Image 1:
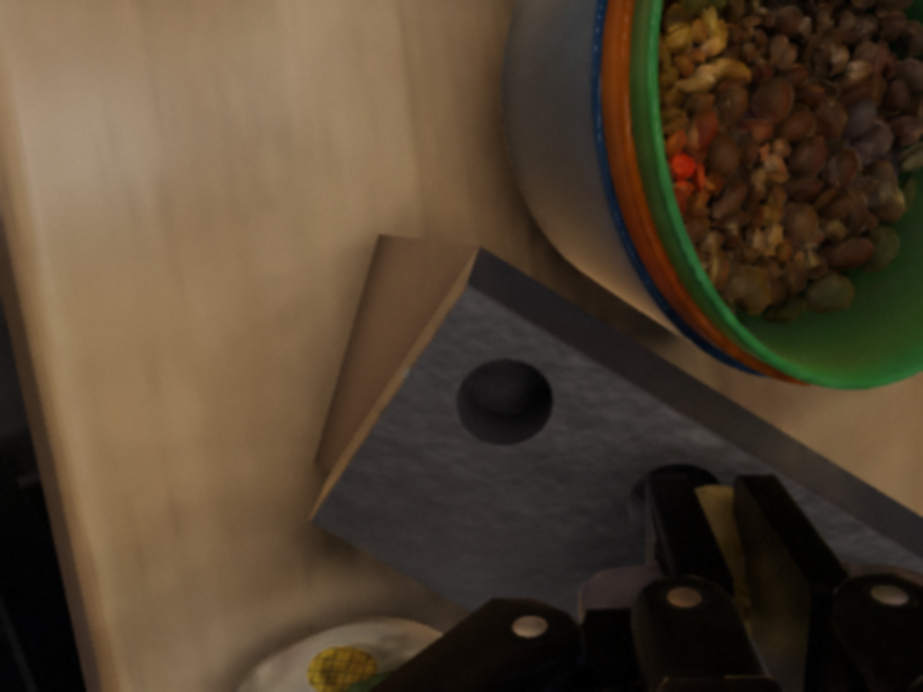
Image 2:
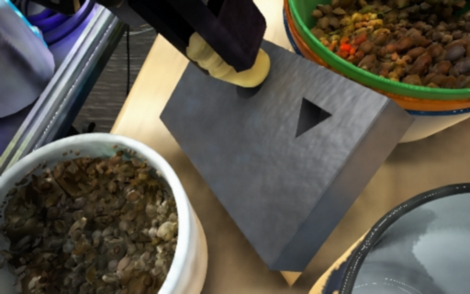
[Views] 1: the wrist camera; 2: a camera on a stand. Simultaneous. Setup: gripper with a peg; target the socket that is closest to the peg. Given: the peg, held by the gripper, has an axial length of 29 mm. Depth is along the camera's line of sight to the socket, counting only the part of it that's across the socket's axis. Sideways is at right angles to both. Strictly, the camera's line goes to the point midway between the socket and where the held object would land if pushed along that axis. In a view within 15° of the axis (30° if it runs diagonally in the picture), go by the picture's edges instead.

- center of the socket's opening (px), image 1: [675, 504]
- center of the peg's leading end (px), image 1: [709, 509]
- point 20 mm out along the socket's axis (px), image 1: [681, 579]
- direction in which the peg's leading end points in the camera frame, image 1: [0.13, -0.58, 0.80]
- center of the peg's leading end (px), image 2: [257, 69]
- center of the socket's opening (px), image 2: [251, 78]
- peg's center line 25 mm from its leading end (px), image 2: [203, 48]
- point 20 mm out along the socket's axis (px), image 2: [211, 54]
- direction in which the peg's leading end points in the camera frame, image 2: [0.73, 0.13, 0.67]
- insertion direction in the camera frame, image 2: [0.72, 0.28, 0.64]
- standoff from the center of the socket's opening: 2.5 mm
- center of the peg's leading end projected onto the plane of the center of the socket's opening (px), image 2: [262, 72]
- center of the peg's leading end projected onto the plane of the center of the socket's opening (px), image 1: [708, 501]
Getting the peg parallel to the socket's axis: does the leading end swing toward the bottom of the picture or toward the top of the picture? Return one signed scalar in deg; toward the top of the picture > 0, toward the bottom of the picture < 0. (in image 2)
-7
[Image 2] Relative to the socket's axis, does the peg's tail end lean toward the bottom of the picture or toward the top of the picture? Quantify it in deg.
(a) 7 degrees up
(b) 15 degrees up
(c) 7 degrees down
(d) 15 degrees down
c
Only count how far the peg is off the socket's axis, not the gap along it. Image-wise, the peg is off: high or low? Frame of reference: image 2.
High
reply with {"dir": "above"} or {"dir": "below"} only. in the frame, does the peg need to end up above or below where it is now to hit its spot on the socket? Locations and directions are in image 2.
{"dir": "below"}
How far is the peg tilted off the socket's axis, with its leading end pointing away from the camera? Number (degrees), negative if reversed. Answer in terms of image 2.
5
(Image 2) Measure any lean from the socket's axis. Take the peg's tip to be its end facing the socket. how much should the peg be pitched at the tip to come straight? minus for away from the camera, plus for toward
+5°
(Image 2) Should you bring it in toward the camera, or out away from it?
Out away from it
